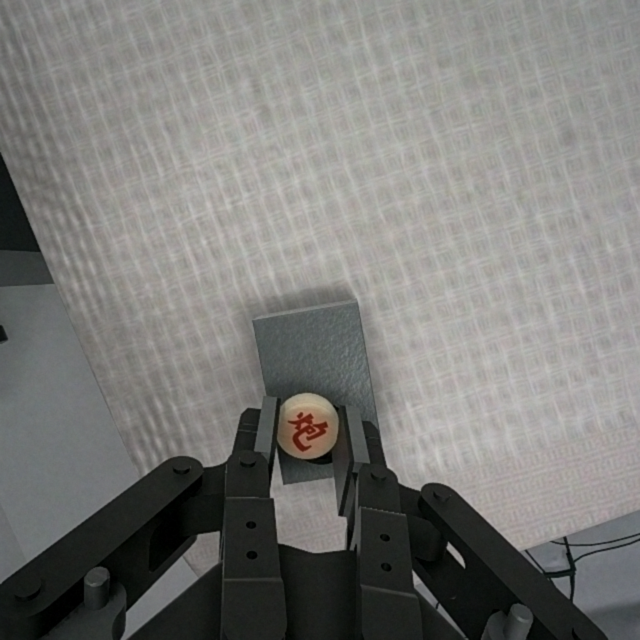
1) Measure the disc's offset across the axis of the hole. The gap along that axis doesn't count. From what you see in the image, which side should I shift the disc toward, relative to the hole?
The right
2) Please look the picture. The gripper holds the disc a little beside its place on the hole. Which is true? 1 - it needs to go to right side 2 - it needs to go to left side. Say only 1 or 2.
1
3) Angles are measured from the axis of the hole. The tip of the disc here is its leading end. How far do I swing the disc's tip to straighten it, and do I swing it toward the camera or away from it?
11°, away from the camera
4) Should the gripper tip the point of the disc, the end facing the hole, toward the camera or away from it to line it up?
Away from it
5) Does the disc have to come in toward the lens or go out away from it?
out
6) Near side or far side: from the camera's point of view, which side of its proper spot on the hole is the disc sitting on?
Near side
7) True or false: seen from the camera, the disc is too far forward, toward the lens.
True
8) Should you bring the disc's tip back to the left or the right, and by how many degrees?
The right, 8°
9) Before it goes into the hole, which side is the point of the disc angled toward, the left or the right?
It's angled toward the left.
